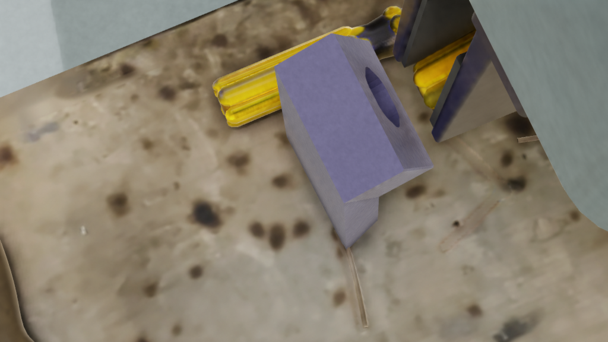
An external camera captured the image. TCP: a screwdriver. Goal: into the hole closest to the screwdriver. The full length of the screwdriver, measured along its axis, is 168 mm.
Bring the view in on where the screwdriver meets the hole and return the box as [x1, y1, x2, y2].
[350, 0, 510, 160]
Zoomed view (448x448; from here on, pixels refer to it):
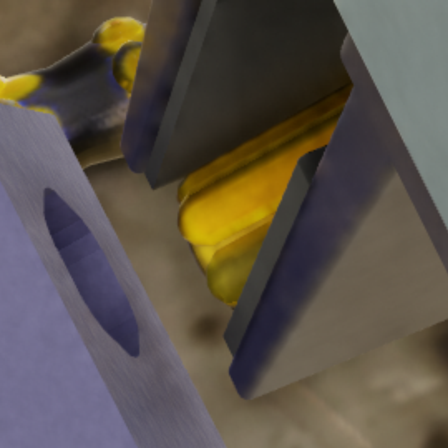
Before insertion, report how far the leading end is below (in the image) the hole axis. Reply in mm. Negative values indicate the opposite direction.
5.0
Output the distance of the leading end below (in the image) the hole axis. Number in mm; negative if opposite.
5.0
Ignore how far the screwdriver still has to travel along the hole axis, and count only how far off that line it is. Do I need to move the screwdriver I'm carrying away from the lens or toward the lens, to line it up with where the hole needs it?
I need to move it toward the lens.
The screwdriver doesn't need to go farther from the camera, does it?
No, it doesn't.
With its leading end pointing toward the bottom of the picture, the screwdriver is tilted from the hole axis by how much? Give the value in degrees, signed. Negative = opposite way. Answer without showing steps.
0
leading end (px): [204, 264]
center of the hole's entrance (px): [91, 272]
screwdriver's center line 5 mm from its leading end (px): [246, 241]
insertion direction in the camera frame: [-0.84, 0.46, 0.29]
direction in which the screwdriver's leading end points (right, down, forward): [-0.84, 0.46, 0.29]
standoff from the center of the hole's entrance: 8.9 mm
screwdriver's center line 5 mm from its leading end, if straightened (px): [246, 241]
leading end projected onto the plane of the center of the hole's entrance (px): [132, 304]
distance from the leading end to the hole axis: 10.7 mm
